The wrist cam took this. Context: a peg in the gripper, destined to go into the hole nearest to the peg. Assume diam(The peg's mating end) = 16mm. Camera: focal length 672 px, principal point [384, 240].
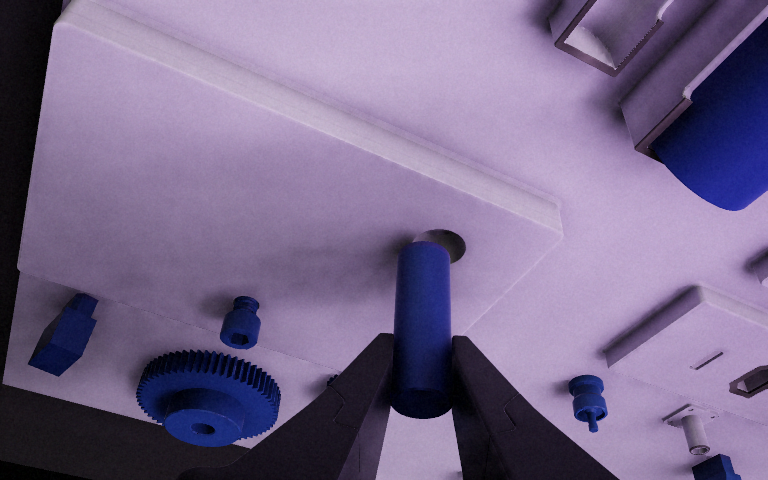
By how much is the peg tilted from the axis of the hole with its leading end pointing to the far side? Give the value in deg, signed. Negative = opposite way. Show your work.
If it were straight, the peg would be seen about 48° from end-on
It's seen about 49° from end-on
Its back end leans 49 - 48 = 1° to the far side, so its leading end points to the near side
Final answer: -1
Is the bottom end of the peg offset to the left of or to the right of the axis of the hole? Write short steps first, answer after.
Leading end at [423, 257], hole at [438, 248]
Gap along the axis ≈ 6.6 mm
Pushed straight in, it lands at [423, 241]
Its miss has a component of 14.6 px left
Scale that way ≈ 3.22 px/mm
Offset = 14.6 / 3.22 = 4.5 mm
Final answer: Left
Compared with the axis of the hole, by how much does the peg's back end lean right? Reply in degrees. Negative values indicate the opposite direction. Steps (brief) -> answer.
Leading end at [423, 257]
30 mm back along its center line: [421, 340]
If it were straight, that would be at [422, 339]
The difference has a component of 0.8 px left
At about 3.67 px/mm, that's 0.8 / 3.67 = 0.2 mm
Its back end leans asin(0.2 / 30) = 0° that way
Final answer: 0
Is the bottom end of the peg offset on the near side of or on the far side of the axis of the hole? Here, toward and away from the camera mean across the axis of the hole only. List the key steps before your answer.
Leading end at [423, 257], hole at [438, 248]
Gap along the axis ≈ 6.6 mm
Pushed straight in, it lands at [423, 241]
Its miss has a component of 6.9 px to the near side
Scale that way ≈ 2.19 px/mm
Offset = 6.9 / 2.19 = 3.2 mm
Final answer: Near side
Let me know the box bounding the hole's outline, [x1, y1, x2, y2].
[411, 229, 465, 266]
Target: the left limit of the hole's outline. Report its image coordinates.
[411, 248]
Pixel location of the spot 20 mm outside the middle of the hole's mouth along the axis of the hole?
[438, 298]
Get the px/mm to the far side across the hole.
2.2
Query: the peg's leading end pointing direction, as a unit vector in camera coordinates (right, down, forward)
[0.06, -0.74, 0.67]
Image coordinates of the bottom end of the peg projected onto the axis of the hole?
[438, 264]
